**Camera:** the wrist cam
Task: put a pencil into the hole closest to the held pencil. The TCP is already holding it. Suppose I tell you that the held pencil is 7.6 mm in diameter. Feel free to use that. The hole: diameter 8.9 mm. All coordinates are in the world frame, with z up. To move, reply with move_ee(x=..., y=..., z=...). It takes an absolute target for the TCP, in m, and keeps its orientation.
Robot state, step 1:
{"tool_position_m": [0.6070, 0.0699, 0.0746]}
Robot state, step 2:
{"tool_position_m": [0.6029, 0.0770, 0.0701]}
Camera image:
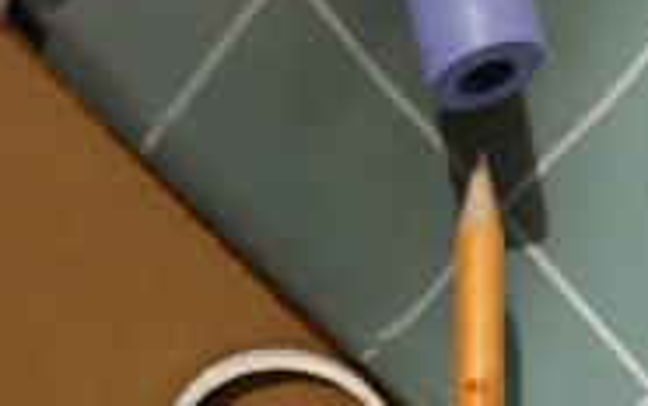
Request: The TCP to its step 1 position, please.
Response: move_ee(x=0.6070, y=0.0699, z=0.0746)

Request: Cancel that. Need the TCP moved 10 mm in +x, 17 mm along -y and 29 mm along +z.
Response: move_ee(x=0.6129, y=0.0600, z=0.0991)
